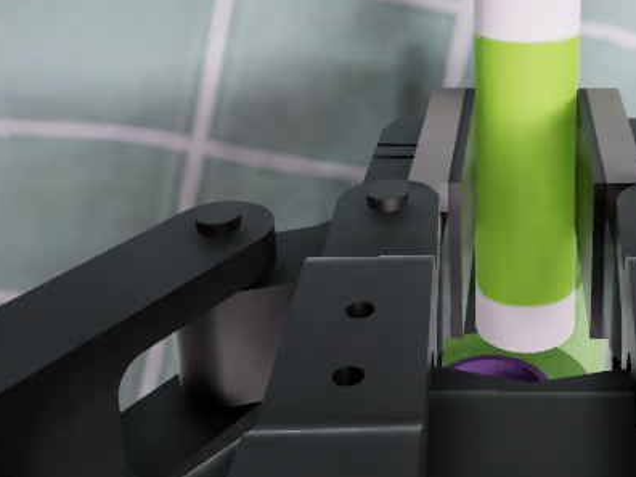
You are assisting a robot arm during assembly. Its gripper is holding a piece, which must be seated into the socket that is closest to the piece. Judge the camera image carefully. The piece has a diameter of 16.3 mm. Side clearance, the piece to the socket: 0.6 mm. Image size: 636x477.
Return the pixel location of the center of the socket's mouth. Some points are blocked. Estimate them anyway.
(490, 391)
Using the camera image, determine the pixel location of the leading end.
(525, 327)
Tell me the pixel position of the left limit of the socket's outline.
(435, 391)
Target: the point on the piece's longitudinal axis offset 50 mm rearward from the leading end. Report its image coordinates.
(526, 35)
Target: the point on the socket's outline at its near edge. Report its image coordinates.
(488, 427)
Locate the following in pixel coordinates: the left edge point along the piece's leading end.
(475, 327)
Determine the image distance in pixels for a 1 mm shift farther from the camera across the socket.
3.9
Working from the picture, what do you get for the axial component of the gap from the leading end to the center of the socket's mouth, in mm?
7 mm
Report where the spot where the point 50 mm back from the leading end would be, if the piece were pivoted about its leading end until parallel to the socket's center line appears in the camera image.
(527, 38)
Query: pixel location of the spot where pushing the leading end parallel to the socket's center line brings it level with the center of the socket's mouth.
(524, 366)
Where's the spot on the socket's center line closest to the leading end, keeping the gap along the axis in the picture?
(489, 352)
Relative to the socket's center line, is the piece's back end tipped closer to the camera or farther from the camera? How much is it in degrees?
farther, 2°
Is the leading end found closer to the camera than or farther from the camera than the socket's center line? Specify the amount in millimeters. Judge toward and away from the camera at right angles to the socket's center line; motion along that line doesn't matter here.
farther, 7 mm
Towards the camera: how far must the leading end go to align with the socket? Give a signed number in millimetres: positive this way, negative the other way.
7
